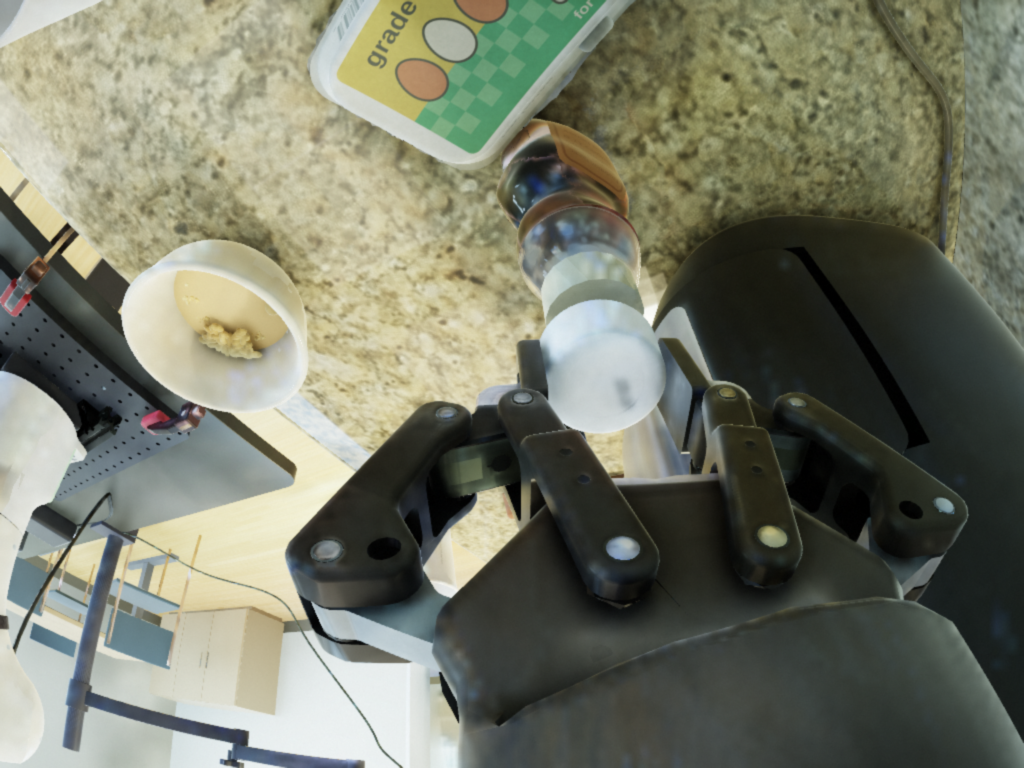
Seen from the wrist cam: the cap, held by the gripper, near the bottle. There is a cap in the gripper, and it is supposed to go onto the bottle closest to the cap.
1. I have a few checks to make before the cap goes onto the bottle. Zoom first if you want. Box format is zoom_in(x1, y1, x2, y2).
zoom_in(480, 230, 690, 440)
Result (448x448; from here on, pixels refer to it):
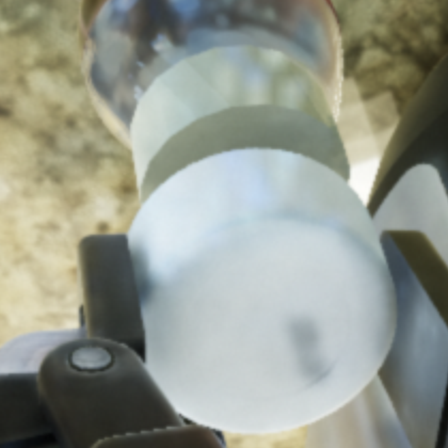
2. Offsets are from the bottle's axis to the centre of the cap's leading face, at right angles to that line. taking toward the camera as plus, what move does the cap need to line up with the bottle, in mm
+3 mm
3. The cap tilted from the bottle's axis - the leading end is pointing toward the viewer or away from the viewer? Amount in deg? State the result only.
15° away
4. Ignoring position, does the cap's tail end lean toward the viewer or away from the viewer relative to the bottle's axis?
Toward
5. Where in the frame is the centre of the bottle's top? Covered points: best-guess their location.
(245, 190)
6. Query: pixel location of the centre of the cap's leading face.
(250, 265)
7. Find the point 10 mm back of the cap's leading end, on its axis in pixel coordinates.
(259, 299)
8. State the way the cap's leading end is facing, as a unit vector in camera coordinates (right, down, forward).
[0.01, -0.55, 0.83]
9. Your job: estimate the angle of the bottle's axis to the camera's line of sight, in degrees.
43
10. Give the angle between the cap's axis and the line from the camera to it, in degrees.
32
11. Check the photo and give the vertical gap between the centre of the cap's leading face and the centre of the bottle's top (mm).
14
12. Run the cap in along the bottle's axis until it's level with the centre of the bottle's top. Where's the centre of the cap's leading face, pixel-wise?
(236, 207)
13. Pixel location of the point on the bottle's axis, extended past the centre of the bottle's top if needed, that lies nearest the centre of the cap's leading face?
(260, 248)
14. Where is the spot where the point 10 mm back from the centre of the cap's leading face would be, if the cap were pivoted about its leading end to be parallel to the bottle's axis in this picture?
(261, 311)
